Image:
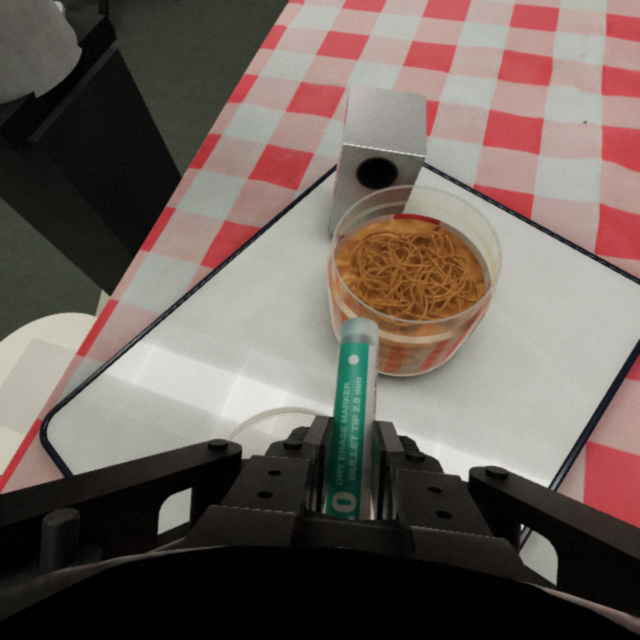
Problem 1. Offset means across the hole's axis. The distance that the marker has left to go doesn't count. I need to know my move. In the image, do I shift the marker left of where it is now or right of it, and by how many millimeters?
Right of it, 2.6 mm

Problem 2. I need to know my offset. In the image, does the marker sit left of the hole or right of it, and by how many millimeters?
Left of it, 2.6 mm

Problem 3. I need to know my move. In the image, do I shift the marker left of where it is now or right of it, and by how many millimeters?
Right of it, 2.6 mm

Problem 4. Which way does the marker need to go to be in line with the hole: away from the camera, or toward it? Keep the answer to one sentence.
It needs to go away from the camera.

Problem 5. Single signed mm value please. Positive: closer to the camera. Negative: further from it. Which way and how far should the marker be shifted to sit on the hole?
-4.1

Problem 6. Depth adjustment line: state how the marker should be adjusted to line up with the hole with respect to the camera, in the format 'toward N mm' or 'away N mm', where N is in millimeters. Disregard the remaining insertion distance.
away 4.1 mm
